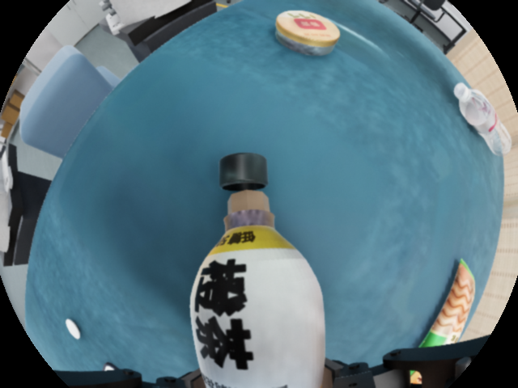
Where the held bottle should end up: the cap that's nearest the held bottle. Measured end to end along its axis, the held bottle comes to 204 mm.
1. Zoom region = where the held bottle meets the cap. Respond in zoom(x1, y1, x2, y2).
zoom(160, 140, 350, 330)
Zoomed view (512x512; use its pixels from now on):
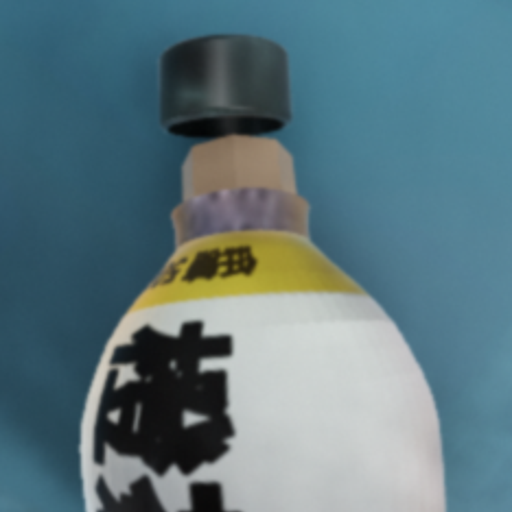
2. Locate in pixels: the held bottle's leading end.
(236, 161)
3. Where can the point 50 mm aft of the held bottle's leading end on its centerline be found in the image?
(255, 391)
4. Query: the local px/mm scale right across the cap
4.5
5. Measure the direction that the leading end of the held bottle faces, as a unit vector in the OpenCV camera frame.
[-0.09, -0.88, 0.46]
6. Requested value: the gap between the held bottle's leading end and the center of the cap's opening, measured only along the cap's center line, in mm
7 mm
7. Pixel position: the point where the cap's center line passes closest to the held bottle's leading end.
(227, 160)
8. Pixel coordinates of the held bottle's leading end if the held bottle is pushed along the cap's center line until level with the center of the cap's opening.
(235, 128)
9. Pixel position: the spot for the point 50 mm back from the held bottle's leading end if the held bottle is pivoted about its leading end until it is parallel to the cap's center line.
(250, 379)
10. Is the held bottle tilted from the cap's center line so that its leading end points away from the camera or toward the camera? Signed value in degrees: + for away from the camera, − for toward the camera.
+19.5
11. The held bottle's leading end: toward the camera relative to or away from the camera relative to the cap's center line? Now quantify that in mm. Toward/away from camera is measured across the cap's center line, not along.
Can't tell exactly from this view: somewhere between 1 mm toward and 11 mm away. A closer look or another angle would help.
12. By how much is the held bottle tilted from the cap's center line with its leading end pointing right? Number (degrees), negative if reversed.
-0.8
